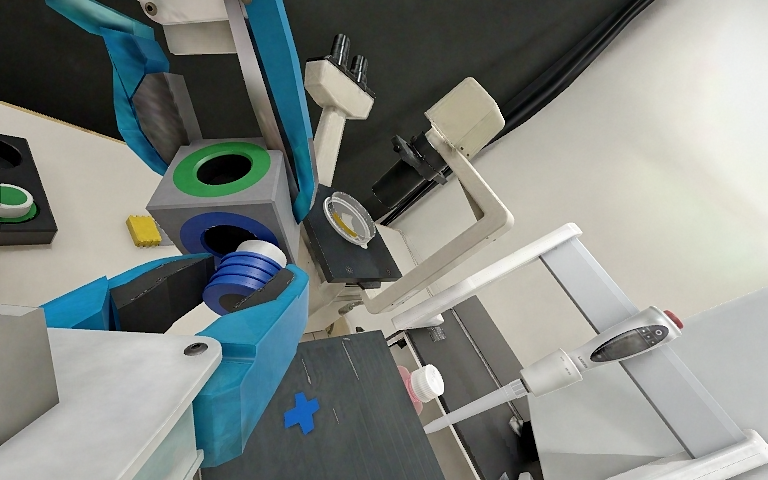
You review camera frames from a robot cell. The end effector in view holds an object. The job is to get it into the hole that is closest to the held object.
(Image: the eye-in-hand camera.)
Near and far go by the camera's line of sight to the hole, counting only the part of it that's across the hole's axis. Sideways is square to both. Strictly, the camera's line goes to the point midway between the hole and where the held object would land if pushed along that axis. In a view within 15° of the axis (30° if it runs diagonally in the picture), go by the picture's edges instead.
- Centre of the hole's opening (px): (231,244)
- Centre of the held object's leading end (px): (262,255)
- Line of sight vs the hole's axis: 52°
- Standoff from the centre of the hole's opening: 4 mm
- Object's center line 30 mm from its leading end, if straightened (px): (255,295)
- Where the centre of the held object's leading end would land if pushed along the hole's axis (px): (263,251)
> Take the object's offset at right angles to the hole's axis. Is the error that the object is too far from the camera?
Yes
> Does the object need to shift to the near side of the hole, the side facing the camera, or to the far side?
near
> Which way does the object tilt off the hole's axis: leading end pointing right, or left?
Right
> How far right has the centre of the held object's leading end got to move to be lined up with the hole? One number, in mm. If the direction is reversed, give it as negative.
-20
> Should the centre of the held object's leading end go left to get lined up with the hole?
Yes
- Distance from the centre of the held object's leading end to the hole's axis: 20 mm
